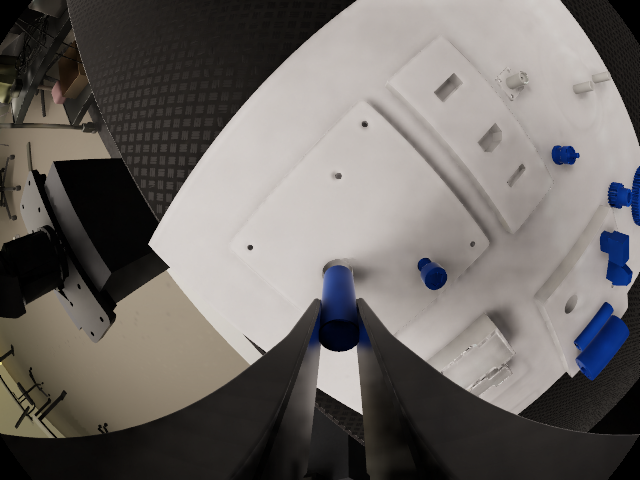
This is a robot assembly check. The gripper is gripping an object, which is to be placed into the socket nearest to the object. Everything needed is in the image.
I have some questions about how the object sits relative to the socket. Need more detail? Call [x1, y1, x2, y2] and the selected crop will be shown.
[280, 200, 410, 330]
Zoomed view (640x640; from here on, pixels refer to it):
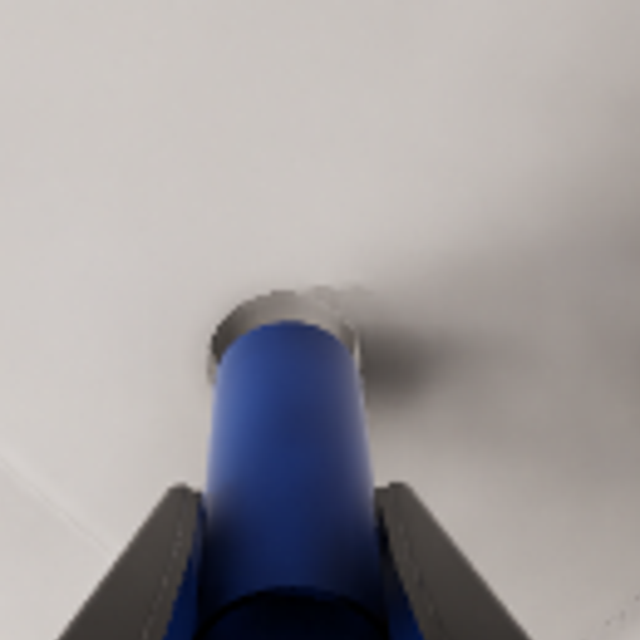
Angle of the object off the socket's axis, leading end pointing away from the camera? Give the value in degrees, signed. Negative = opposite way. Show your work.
If it were straight, the object would be seen about 23° from end-on
It's seen about 26° from end-on
Its tail end leans 26 - 23 = 3° away from the camera, so its leading end points towards the camera
Final answer: -3
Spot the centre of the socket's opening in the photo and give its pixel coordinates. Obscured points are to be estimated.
(283, 364)
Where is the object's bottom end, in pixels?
(287, 386)
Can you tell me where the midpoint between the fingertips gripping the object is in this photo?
(280, 513)
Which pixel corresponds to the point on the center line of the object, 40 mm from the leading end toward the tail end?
(291, 605)
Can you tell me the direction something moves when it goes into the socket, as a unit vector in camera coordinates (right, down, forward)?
[0.06, -0.26, 0.96]
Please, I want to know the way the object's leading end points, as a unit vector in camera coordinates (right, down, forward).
[0.06, -0.31, 0.95]
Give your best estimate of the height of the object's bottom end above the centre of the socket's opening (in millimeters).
5.0 mm
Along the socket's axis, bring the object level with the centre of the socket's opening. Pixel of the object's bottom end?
(287, 368)
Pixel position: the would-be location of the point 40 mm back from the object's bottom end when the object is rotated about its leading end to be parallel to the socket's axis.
(288, 584)
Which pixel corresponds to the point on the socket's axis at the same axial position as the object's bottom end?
(283, 382)
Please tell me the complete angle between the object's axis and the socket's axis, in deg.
3°
